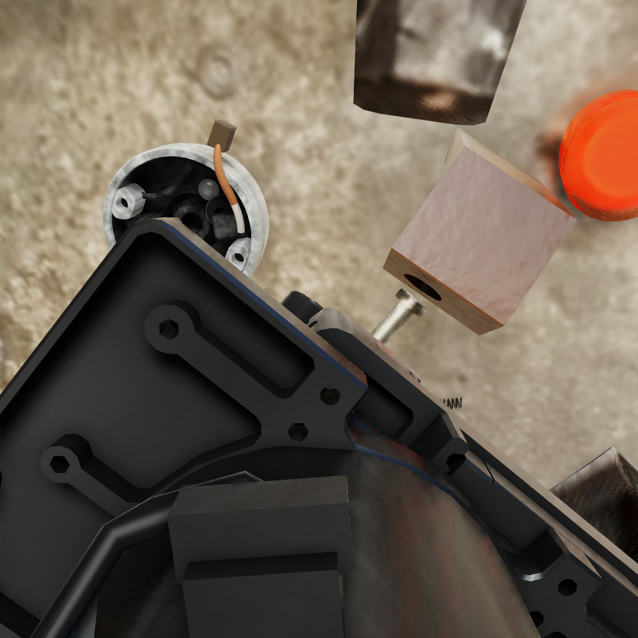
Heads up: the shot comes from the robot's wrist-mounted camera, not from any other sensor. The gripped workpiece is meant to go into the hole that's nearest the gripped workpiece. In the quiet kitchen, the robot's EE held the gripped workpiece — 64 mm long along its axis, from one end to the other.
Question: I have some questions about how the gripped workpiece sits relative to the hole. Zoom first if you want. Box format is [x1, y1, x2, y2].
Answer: [360, 250, 460, 350]
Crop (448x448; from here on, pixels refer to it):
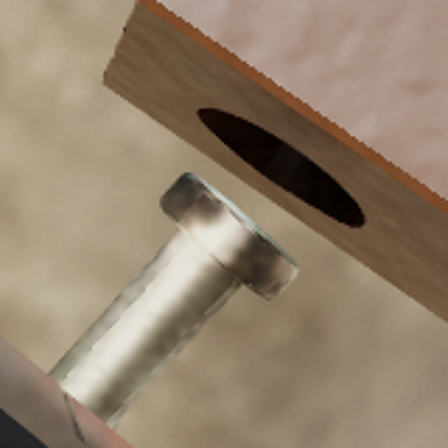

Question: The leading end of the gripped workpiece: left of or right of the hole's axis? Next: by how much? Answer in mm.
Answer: 0.0 mm

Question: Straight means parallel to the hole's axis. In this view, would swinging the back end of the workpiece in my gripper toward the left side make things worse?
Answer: Yes

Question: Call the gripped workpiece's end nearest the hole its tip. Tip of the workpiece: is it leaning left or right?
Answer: Right.

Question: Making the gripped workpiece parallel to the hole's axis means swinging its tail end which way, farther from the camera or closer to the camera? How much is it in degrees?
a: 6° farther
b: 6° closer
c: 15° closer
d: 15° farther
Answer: c

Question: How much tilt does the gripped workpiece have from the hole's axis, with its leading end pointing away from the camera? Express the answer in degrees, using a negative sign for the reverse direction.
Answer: -15
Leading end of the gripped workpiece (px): x=246, y=217
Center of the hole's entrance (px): x=282, y=165
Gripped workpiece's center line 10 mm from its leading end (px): x=138, y=335
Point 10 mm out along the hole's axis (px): x=191, y=293
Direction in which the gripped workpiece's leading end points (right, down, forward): [0.65, -0.74, -0.17]
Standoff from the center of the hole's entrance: 4.1 mm
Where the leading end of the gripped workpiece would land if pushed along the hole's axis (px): x=283, y=165
